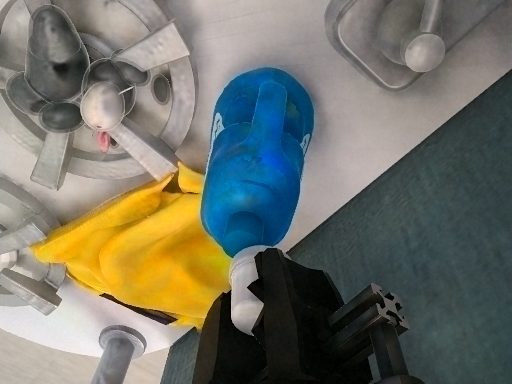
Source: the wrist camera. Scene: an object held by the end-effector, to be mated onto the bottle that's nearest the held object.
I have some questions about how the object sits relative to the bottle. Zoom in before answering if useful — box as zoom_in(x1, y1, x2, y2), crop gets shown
zoom_in(200, 200, 330, 330)
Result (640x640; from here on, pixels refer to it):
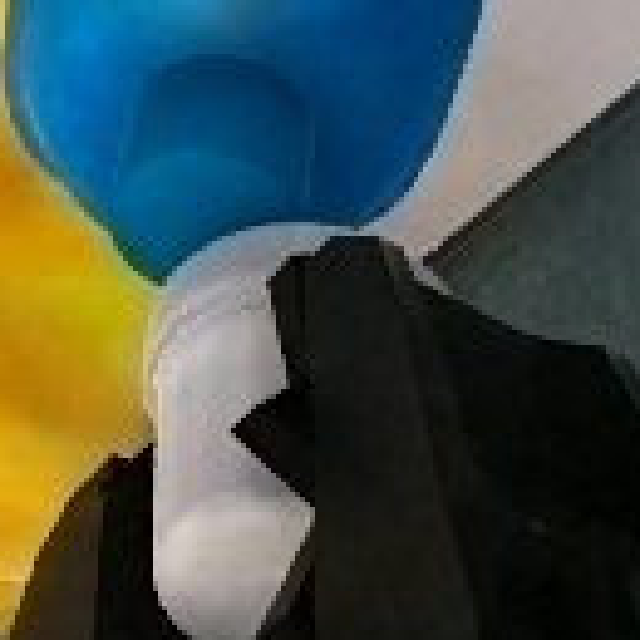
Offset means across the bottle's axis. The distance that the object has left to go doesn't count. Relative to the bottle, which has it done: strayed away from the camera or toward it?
away
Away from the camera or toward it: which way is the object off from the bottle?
away
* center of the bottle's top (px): (204, 228)
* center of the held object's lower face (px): (307, 341)
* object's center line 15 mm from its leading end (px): (296, 488)
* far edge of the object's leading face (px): (290, 453)
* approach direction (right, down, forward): [0.08, -0.56, 0.82]
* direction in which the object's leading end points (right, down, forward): [0.07, -0.55, 0.83]
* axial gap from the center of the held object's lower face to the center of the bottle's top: 3.9 mm
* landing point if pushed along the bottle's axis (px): (311, 306)
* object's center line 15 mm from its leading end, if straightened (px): (292, 488)
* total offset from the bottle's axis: 11.2 mm
